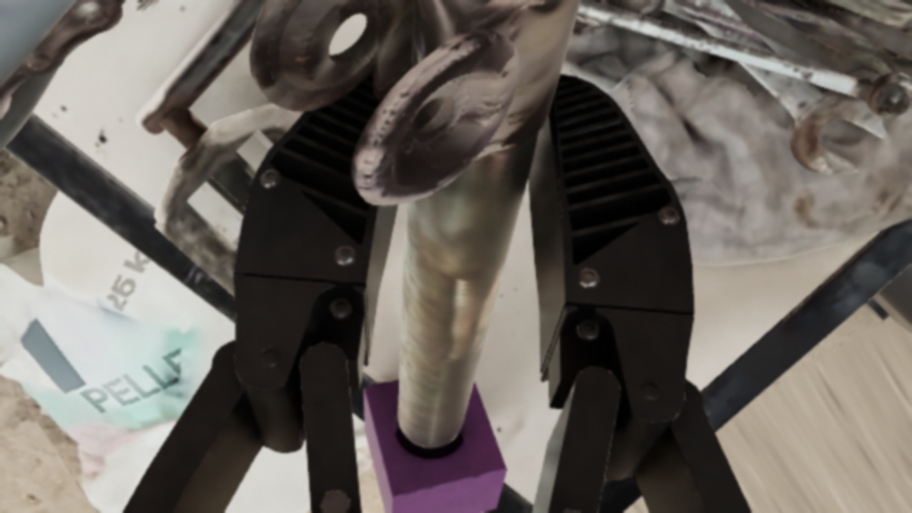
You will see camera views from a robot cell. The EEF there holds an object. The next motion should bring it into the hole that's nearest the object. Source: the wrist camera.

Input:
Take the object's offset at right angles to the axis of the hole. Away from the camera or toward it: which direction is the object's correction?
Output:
Away from the camera.

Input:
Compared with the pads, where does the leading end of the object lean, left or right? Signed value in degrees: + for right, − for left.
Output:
0

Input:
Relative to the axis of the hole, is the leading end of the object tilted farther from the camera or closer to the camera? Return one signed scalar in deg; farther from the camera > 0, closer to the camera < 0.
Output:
11

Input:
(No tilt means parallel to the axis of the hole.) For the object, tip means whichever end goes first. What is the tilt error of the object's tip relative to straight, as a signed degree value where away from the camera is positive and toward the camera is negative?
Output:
+11°

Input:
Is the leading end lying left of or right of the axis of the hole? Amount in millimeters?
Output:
0.2 mm left

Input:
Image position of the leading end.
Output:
[430, 416]

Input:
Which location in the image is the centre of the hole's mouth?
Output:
[430, 425]

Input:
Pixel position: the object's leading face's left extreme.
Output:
[398, 412]

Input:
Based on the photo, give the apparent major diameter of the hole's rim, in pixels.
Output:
73

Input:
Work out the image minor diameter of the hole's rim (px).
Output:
65

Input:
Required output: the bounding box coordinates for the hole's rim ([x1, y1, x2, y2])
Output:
[394, 393, 466, 459]

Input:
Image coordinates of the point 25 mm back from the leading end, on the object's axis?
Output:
[433, 396]

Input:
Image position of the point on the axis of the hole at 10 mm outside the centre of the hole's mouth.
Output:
[431, 413]

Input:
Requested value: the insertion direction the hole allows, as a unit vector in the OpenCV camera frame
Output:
[-0.08, 0.66, 0.75]

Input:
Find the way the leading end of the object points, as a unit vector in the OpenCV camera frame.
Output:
[-0.07, 0.49, 0.87]

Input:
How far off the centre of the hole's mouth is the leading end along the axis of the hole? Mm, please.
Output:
11.1 mm

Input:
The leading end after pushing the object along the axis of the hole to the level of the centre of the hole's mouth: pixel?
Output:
[429, 429]
